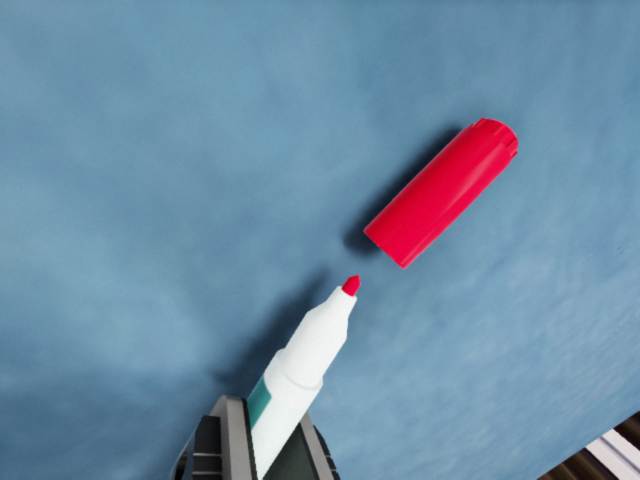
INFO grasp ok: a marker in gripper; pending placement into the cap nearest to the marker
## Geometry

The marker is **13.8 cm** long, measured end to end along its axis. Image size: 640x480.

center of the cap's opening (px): (382, 250)
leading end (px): (359, 274)
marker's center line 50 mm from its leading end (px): (274, 408)
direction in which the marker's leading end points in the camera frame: [0.52, -0.85, -0.09]
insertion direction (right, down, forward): [0.68, -0.72, -0.13]
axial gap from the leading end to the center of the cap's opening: 10.0 mm
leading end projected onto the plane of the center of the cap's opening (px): (383, 250)

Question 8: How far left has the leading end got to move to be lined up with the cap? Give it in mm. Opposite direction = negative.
0.0
